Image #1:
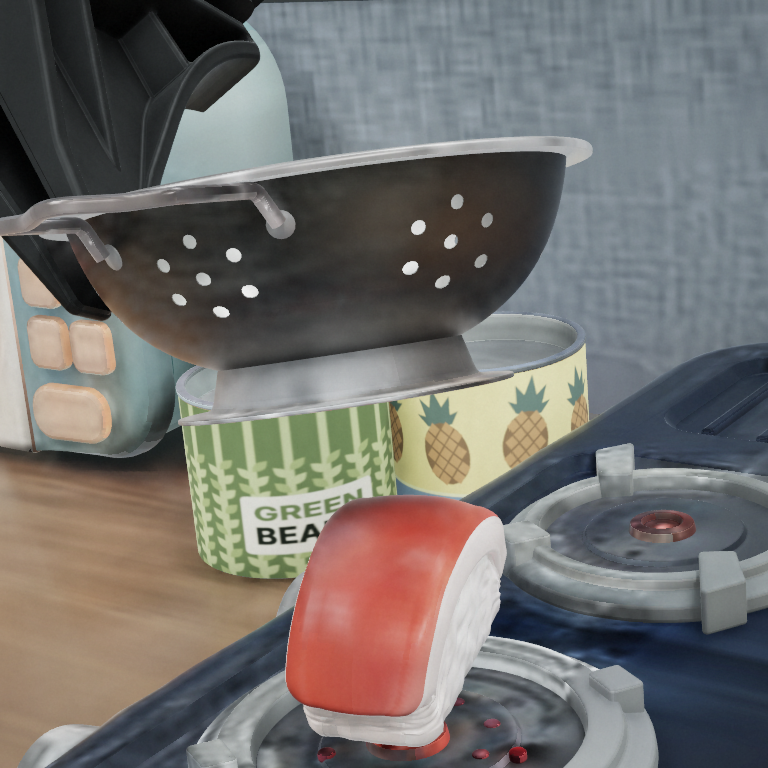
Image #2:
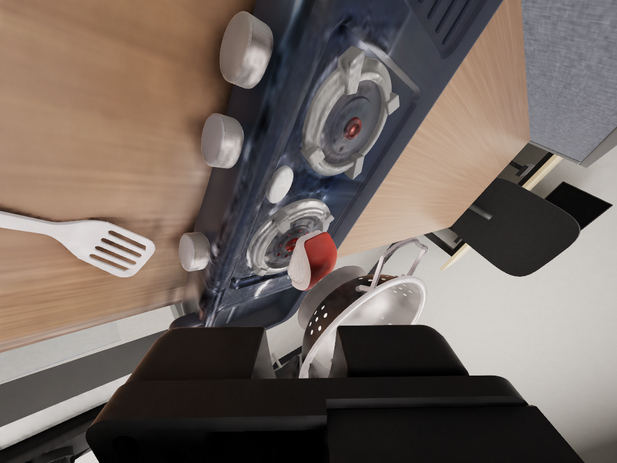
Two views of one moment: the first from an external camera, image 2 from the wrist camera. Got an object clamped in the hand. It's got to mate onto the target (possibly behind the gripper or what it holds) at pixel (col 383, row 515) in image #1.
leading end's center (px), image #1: (346,401)
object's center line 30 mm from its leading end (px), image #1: (321,235)
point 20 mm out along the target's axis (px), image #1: (372,409)
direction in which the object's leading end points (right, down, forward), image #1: [0.15, 0.99, 0.03]
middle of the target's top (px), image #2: (321,278)
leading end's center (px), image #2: (333,299)
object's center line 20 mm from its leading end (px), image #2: (351,319)
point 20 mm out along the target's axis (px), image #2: (338,298)
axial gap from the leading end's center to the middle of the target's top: 20 mm
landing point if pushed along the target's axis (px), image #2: (317,278)
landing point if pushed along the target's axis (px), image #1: (357,505)
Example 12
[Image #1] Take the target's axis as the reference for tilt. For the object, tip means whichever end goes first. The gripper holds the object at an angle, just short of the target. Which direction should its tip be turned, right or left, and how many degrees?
Left, 3 degrees
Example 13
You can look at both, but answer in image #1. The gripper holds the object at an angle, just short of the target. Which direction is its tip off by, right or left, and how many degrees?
Right, 3 degrees
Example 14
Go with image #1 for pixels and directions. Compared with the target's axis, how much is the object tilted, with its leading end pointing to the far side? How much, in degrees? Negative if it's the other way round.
-16
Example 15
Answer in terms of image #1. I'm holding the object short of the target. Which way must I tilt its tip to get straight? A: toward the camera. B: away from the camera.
B
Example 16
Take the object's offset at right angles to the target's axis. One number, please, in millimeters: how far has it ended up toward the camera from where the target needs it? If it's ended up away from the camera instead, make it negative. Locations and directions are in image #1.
-6 mm
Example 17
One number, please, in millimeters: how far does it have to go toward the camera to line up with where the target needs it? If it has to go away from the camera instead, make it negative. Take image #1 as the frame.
+6 mm
